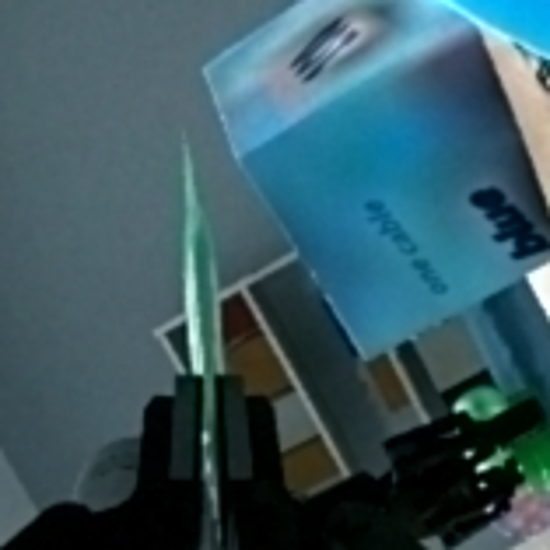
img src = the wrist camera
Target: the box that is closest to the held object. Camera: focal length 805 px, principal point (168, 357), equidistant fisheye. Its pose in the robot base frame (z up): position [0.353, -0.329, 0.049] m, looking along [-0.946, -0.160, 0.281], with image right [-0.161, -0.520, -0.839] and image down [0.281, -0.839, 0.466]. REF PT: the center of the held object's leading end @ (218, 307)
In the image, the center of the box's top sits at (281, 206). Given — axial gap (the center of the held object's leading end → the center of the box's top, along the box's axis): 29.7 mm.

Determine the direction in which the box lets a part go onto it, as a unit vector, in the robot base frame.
[0.00, 0.00, -1.00]

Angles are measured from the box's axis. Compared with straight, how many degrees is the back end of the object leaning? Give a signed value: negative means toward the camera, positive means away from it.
-13°

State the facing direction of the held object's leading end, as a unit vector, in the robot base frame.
[-0.16, -0.44, -0.88]
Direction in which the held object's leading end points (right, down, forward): [1.00, -0.08, -0.03]
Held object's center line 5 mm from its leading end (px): (201, 309)
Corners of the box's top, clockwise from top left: (200, 64), (311, 237), (369, 370), (234, 157)

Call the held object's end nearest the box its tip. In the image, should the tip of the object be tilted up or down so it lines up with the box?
up

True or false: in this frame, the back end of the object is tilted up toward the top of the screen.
True
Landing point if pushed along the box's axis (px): (309, 256)

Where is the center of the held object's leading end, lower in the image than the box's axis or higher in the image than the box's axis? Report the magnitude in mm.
Lower, 16.2 mm

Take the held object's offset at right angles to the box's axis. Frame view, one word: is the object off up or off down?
down
